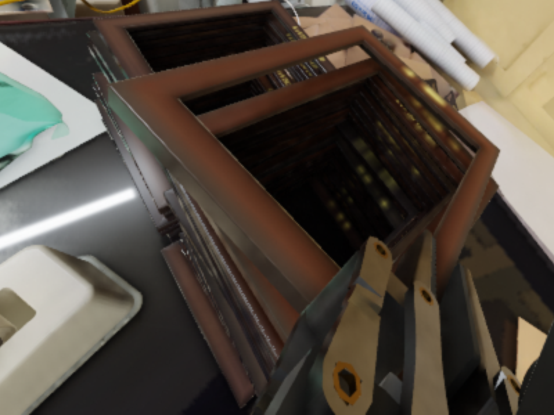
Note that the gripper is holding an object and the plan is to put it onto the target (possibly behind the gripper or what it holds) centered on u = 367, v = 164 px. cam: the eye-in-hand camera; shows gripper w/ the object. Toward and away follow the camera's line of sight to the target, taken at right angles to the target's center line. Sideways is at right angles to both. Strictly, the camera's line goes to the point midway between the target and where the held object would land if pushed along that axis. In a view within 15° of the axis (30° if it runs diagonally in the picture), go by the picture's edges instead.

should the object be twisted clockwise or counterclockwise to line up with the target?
clockwise

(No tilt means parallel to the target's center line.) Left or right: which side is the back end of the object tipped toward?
Right

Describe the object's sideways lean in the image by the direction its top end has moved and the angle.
Right, 2°

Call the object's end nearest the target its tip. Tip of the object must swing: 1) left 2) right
2

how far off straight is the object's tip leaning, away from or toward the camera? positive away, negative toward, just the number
-8°

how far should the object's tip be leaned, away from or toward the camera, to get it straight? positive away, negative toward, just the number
+8°

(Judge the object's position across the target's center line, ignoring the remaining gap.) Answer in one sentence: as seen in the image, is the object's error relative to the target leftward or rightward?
Its error is leftward.

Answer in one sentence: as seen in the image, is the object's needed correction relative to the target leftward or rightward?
Its needed correction is rightward.
